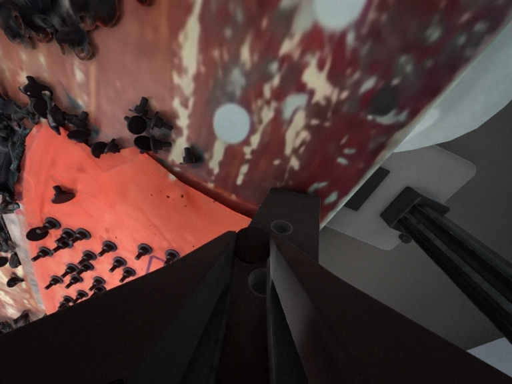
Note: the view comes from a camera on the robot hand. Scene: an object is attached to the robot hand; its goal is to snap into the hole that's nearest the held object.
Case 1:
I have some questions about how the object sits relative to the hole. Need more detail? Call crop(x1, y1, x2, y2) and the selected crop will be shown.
crop(200, 200, 300, 300)
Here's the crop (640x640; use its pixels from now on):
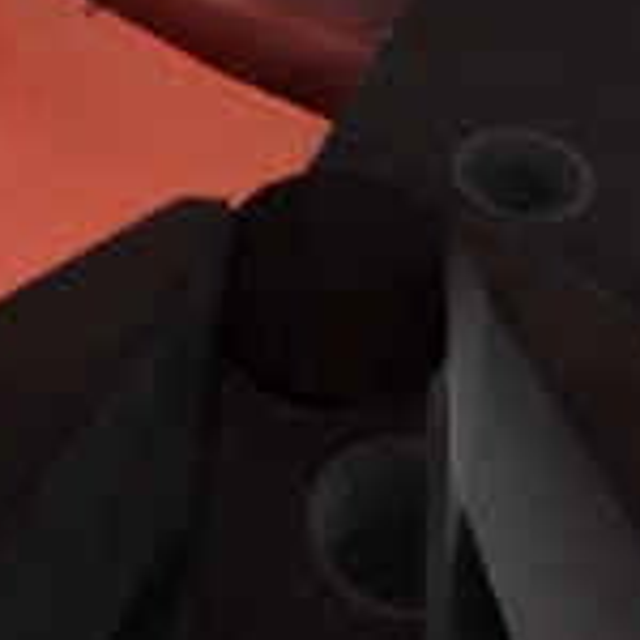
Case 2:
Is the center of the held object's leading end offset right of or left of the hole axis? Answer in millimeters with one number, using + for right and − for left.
-5.8
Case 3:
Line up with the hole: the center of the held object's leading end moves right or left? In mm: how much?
5.8 mm right
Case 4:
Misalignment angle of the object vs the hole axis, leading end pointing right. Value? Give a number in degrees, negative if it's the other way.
-1
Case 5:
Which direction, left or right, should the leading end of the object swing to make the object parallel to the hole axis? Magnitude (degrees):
1 degree right
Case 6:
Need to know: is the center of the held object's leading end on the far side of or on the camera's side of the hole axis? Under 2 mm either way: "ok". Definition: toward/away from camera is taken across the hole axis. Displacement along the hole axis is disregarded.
ok
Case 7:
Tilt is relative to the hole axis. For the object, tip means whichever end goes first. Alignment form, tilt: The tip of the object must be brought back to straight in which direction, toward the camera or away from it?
The tip must be brought back 12° toward the camera.
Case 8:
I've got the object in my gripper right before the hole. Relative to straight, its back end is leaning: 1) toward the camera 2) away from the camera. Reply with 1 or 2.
1
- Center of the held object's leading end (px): (325, 399)
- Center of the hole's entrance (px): (407, 520)
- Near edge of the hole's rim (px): (401, 608)
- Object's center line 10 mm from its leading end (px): (334, 305)
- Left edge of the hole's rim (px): (316, 508)
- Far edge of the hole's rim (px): (412, 443)
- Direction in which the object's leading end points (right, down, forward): [-0.07, 0.77, 0.64]
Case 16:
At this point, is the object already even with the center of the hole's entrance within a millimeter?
No
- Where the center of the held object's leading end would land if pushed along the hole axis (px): (318, 491)
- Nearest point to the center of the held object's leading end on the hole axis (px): (419, 429)
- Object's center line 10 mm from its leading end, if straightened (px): (335, 275)
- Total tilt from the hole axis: 12 degrees
